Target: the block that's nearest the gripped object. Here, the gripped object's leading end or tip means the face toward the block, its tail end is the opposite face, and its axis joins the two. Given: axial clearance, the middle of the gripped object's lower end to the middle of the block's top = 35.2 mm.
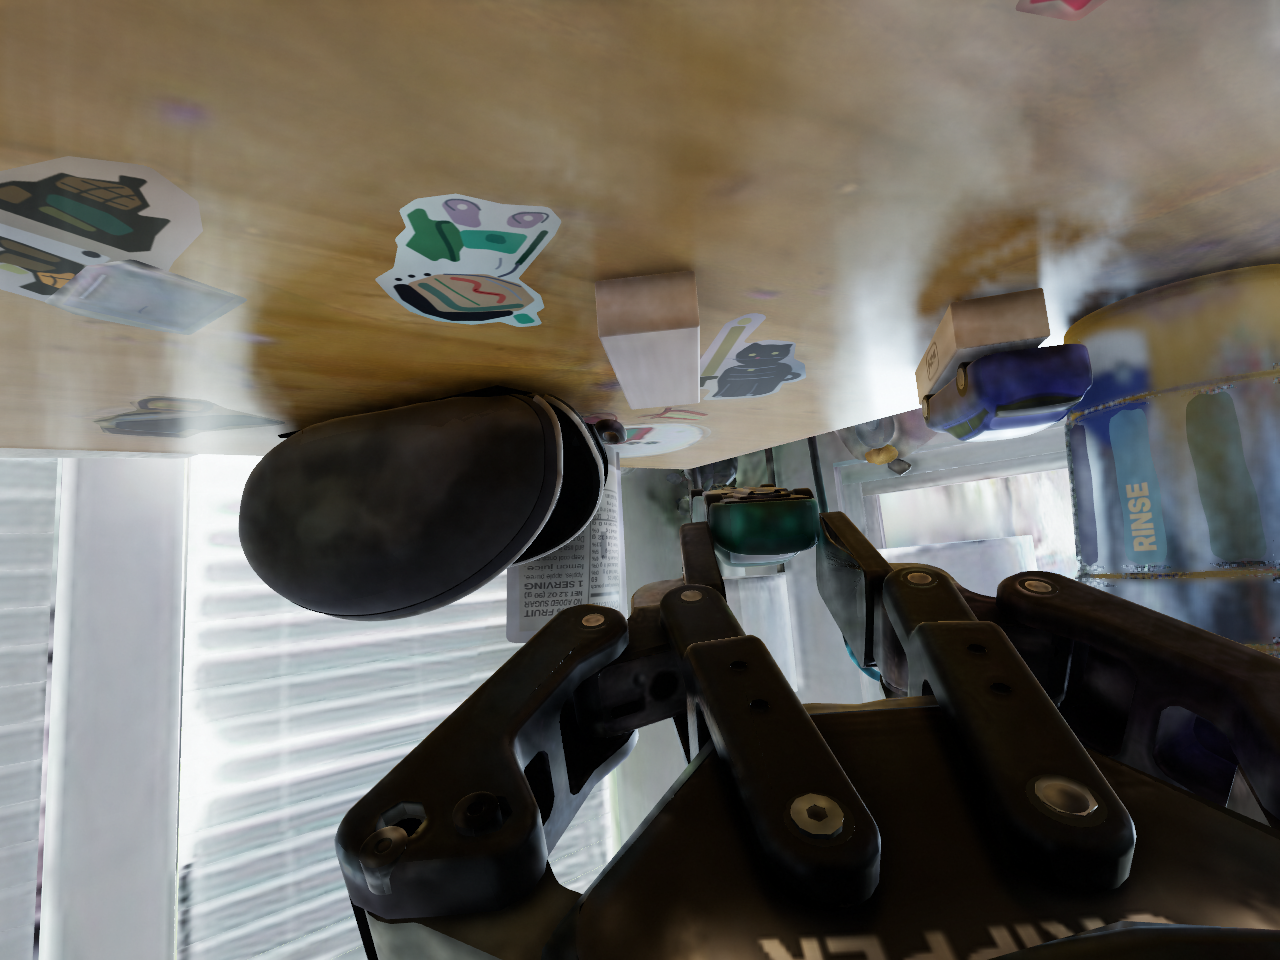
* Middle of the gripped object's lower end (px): [743, 487]

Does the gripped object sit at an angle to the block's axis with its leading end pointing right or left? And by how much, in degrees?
Right, 0.9°

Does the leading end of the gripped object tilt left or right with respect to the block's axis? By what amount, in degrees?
Right, 0.9°
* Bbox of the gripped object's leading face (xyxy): [689, 483, 807, 493]

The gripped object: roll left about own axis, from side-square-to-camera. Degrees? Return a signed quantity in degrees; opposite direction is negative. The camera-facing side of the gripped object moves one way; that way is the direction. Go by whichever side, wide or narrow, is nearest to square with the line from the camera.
-9.4
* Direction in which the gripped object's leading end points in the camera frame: [-0.07, -1.00, -0.01]

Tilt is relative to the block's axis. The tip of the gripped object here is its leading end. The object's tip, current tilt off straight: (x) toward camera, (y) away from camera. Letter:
x

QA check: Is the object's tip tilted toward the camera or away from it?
The tip is tilted 8.1° toward the camera.
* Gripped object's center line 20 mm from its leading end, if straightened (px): [750, 558]
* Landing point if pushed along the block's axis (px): [731, 367]

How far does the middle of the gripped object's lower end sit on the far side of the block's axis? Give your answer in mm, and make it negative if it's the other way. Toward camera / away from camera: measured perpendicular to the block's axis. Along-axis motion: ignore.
-1.7

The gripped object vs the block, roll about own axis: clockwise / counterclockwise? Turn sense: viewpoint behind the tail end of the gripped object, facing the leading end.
Clockwise
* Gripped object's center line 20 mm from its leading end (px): [748, 558]
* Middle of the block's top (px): [658, 376]
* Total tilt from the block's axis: 8.2°
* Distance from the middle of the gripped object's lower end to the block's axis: 21.5 mm
